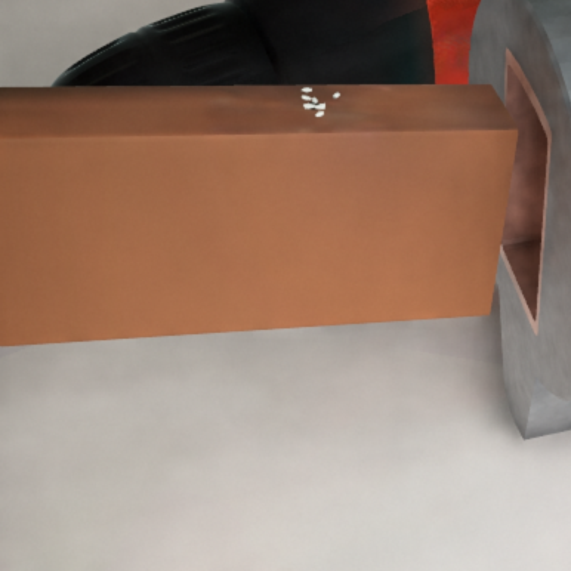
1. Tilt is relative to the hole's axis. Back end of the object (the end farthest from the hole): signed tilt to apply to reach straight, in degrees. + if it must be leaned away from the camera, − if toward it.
5°
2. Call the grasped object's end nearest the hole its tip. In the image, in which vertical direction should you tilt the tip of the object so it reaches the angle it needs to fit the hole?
Up
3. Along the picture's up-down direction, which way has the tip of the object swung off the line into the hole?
Downward
